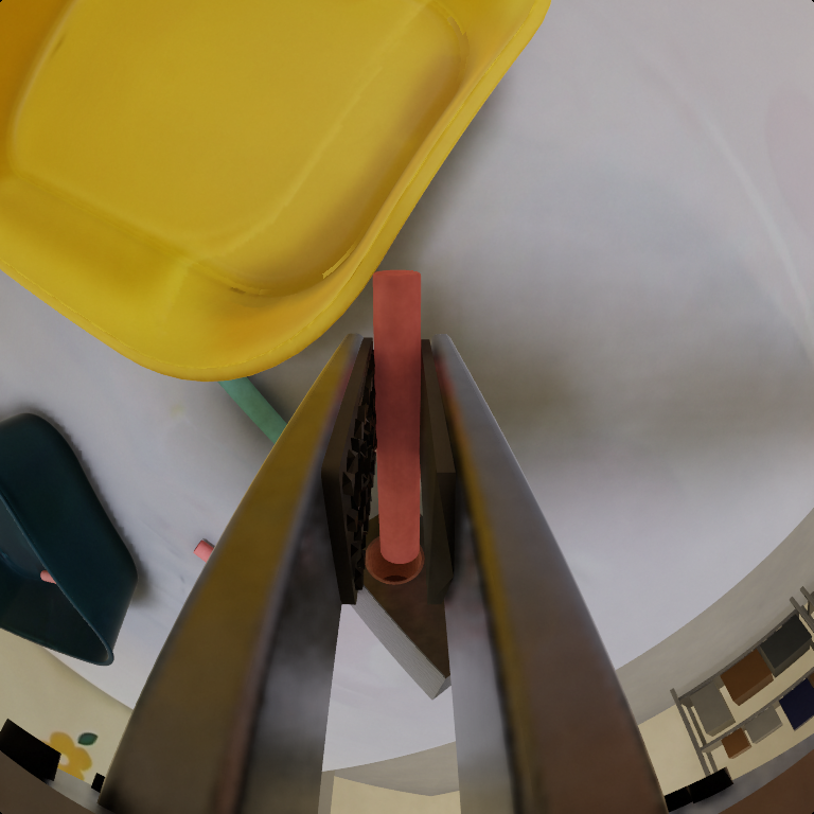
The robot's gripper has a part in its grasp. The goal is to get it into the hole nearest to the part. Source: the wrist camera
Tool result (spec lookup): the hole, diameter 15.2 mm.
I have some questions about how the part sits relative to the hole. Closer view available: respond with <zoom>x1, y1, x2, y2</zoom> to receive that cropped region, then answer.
<zoom>310, 440, 510, 640</zoom>
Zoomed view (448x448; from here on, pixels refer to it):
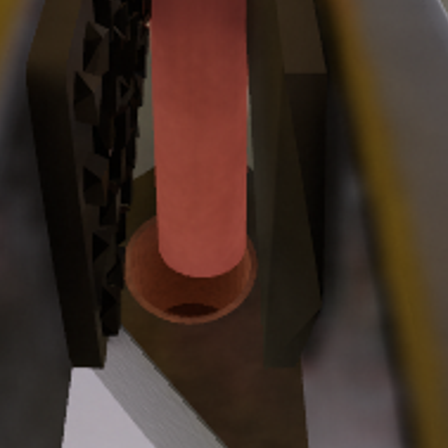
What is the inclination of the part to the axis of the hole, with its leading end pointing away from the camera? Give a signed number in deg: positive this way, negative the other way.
-14
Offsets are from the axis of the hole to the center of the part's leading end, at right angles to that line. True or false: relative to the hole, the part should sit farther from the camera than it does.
False
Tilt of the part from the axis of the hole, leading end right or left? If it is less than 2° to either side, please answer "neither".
neither
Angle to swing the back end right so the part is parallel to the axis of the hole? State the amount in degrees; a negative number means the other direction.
0
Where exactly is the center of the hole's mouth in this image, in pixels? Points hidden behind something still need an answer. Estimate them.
(190, 263)
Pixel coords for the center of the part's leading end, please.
(202, 247)
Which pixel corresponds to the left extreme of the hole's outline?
(129, 263)
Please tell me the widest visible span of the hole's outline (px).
121 px
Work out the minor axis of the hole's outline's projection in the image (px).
104 px
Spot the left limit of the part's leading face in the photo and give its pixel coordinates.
(158, 247)
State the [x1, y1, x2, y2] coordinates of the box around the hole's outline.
[129, 212, 250, 317]
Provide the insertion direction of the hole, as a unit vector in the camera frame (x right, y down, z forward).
[-0.01, 0.76, 0.65]
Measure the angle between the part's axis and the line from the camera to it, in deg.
43°
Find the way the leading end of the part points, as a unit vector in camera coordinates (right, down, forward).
[0.00, 0.90, 0.44]
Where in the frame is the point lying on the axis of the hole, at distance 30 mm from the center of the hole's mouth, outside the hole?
(187, 124)
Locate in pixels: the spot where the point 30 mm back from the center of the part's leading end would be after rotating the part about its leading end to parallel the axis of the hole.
(202, 100)
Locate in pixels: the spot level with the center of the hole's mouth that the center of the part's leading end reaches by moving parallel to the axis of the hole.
(202, 258)
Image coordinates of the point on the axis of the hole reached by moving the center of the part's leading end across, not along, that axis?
(189, 252)
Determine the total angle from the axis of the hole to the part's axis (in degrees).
14°
